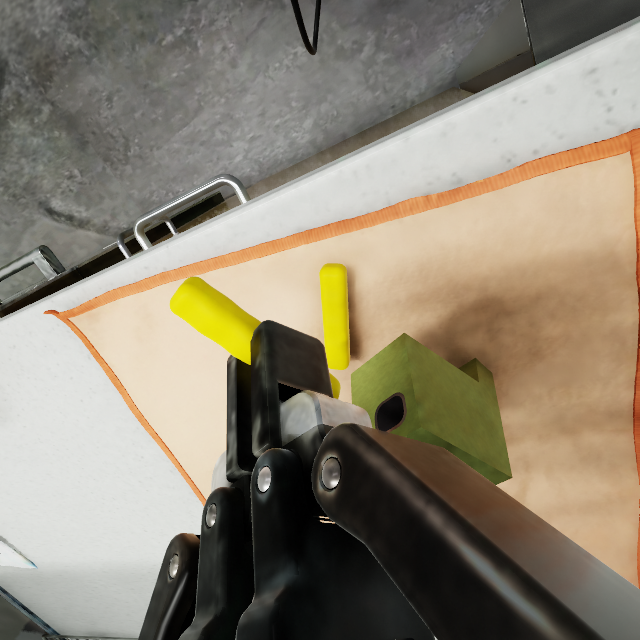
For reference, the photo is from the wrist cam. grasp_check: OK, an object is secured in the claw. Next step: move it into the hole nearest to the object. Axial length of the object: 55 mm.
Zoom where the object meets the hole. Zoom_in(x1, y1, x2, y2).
zoom_in(200, 270, 450, 520)
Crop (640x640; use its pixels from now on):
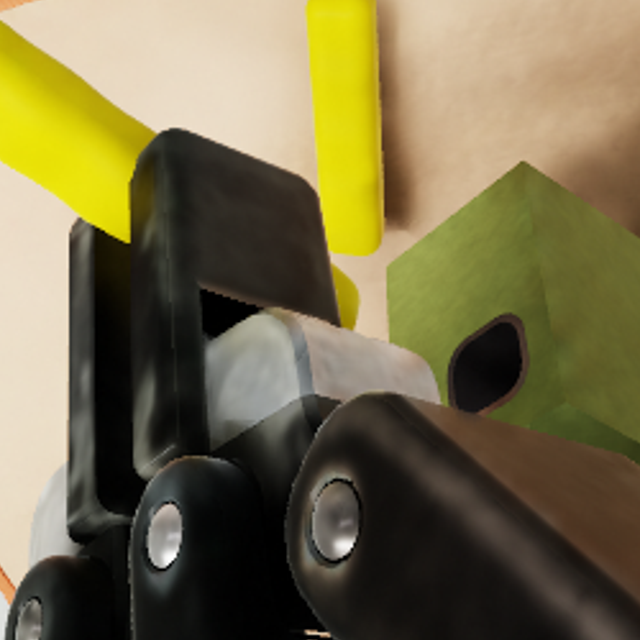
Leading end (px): (339, 333)
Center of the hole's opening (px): (486, 368)
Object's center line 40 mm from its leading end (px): (61, 133)
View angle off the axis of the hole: 52°
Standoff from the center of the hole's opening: 22.8 mm
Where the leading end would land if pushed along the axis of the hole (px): (478, 406)
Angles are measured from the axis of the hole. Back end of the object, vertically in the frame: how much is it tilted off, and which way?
7°, up
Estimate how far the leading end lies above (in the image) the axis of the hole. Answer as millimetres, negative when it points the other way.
-4.7
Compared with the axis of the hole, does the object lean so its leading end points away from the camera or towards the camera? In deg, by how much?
Towards, 8°
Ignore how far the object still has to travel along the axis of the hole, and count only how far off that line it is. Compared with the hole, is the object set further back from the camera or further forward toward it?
Further forward
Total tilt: 10°
